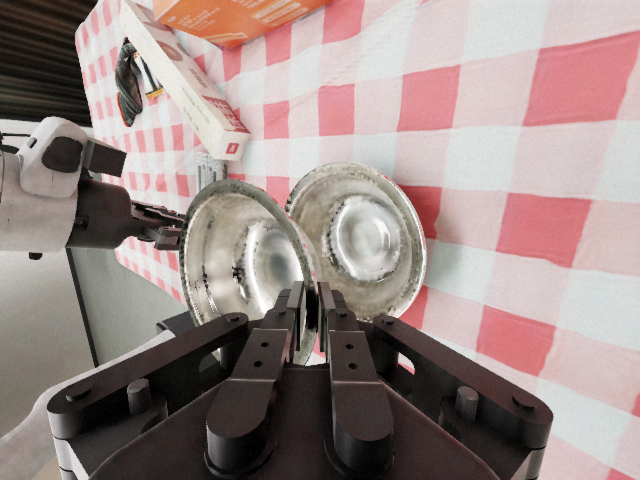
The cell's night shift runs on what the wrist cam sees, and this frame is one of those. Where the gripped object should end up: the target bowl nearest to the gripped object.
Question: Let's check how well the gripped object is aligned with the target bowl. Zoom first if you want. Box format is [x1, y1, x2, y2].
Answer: [160, 70, 520, 430]
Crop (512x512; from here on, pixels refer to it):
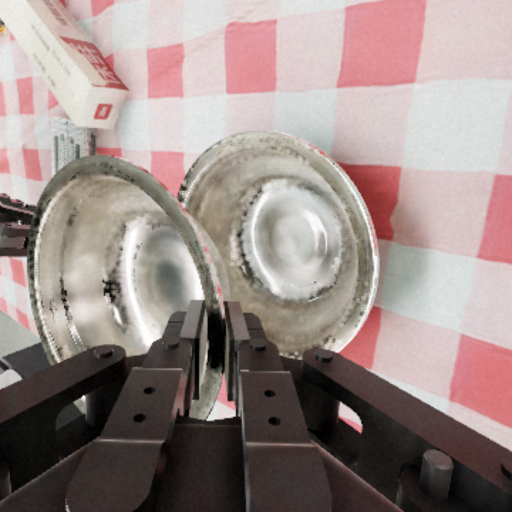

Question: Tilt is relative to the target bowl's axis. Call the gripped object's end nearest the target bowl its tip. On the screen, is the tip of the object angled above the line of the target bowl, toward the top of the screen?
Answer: No

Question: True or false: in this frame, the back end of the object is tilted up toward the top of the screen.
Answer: True

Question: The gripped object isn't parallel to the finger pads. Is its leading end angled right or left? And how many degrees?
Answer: right, 36°

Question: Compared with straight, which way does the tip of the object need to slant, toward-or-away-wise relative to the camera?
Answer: Toward the camera

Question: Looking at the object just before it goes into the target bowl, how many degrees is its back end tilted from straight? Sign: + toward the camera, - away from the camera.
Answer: +5°

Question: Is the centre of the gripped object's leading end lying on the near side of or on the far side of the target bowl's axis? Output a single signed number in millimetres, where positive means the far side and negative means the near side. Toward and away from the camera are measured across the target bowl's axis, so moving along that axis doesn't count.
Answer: +32.8
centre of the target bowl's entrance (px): (255, 253)
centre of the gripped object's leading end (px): (171, 283)
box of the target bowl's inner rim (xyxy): [180, 143, 360, 355]
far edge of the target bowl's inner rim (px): (188, 278)
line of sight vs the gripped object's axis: 46°
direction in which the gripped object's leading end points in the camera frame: [0.58, -0.14, 0.80]
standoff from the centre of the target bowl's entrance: 36.2 mm
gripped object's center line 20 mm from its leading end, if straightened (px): (142, 294)
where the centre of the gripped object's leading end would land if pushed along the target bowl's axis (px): (215, 267)
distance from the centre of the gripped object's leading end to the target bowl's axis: 32.8 mm
